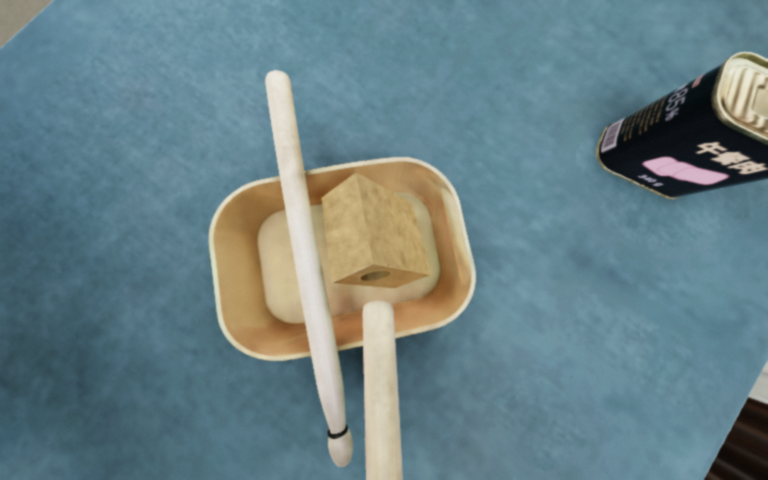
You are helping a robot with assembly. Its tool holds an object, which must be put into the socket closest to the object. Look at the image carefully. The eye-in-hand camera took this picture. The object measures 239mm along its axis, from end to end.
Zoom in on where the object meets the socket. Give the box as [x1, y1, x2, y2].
[260, 220, 450, 410]
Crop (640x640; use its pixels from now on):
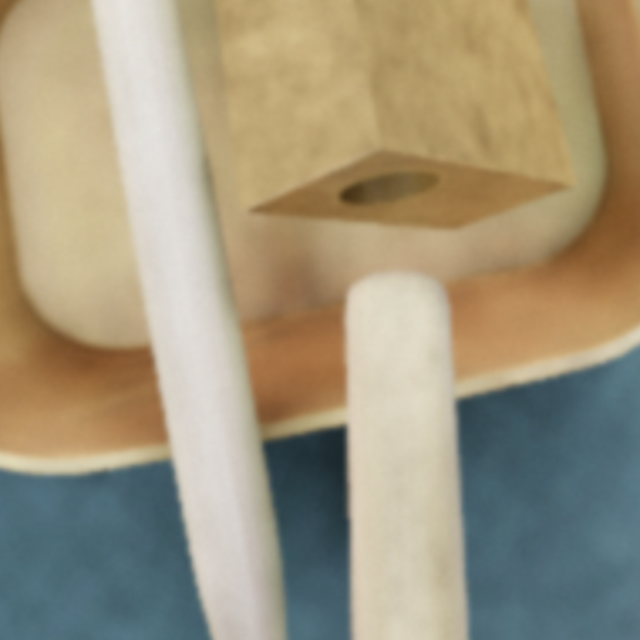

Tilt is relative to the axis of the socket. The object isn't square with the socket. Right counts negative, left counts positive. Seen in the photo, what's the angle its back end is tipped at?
9°

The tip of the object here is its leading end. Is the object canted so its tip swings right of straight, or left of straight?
Right
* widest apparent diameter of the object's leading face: 92 px
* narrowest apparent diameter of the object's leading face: 16 px
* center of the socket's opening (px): (389, 188)
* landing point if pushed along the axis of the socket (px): (377, 174)

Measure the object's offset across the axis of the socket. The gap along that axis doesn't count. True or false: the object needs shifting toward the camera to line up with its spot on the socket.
False

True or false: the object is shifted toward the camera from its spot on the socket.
True
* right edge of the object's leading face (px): (442, 274)
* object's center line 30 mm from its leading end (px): (403, 496)
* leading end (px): (396, 276)
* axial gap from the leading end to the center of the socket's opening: 16 mm
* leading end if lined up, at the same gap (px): (408, 285)
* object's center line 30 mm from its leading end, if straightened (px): (436, 492)
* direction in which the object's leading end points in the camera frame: [-0.04, -0.92, 0.39]
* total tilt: 9°
